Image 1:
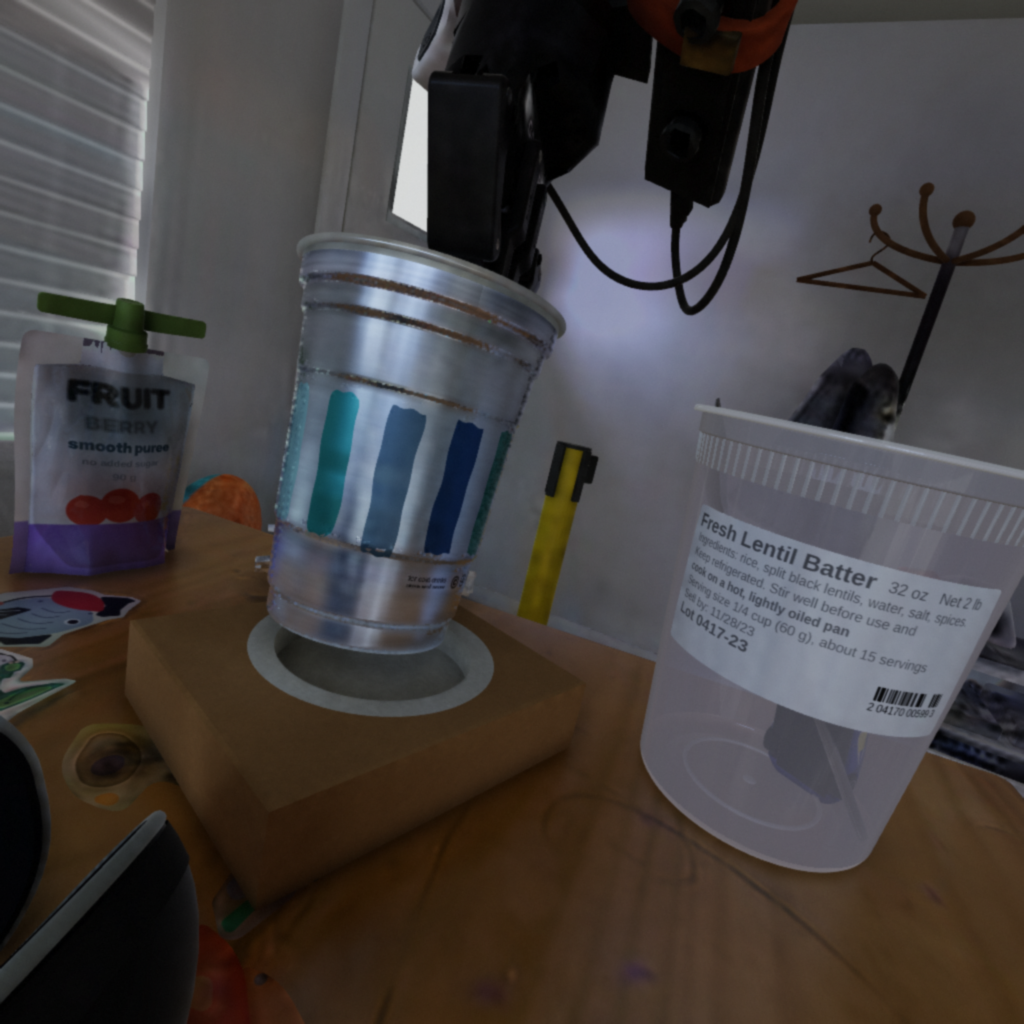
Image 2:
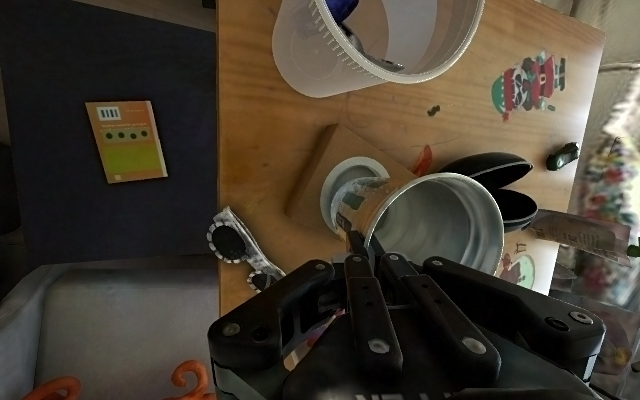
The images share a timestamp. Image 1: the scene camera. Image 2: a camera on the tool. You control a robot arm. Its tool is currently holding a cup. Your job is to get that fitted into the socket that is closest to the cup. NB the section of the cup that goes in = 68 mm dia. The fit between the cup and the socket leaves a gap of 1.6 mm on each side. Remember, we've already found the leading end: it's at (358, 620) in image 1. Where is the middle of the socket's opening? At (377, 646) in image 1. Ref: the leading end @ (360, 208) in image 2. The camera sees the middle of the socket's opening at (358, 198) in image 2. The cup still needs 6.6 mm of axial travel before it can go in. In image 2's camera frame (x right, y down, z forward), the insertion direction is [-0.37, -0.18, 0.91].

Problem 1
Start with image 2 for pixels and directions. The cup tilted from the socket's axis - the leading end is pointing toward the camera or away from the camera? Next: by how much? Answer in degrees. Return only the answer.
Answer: away, 8°

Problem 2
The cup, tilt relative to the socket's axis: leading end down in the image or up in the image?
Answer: up

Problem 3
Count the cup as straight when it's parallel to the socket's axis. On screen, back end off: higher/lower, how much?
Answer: Lower, 3°

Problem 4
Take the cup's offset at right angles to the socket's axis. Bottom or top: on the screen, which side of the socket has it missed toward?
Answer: bottom

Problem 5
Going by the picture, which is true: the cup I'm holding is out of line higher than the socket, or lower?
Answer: lower
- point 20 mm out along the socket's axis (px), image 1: (385, 596)
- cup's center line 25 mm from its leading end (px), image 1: (373, 556)
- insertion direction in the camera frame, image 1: [-0.21, 0.95, 0.22]
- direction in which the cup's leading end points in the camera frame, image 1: [-0.25, 0.97, 0.07]
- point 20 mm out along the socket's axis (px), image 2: (368, 202)
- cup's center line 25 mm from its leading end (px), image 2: (370, 214)
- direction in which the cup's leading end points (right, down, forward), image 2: [-0.23, -0.19, 0.96]
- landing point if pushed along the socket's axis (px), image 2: (357, 207)
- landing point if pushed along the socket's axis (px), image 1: (355, 637)

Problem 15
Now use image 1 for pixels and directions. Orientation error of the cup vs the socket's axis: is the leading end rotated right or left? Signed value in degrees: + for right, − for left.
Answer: -4

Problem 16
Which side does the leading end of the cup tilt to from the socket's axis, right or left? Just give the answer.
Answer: left
